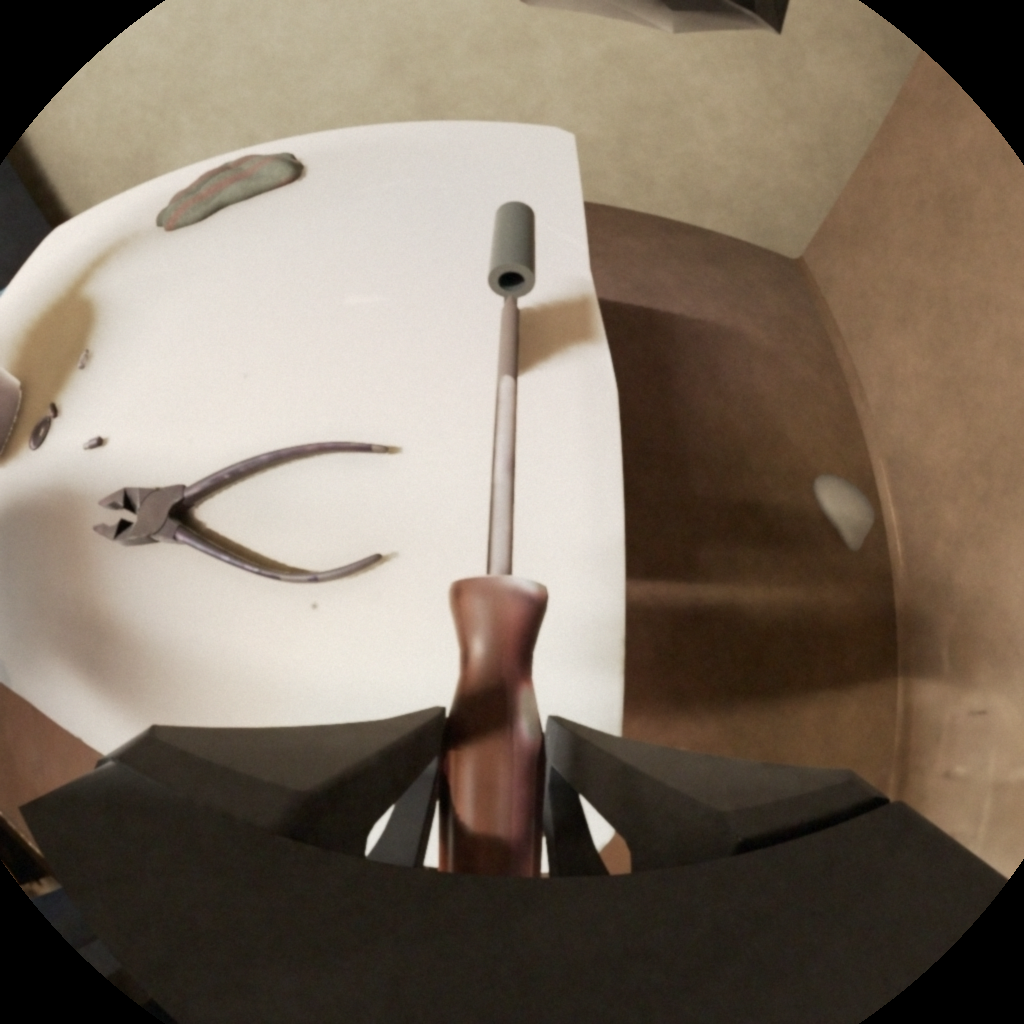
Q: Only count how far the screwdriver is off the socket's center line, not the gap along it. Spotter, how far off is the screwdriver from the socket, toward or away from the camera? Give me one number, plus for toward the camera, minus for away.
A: +3.7 mm
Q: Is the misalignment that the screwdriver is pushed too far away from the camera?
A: No
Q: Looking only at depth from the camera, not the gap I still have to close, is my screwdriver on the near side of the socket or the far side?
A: It's on the near side.
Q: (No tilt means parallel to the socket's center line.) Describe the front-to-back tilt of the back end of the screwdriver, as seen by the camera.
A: Leaning toward the camera
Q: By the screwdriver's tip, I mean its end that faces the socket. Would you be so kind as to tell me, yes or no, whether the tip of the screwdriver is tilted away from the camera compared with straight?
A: Yes
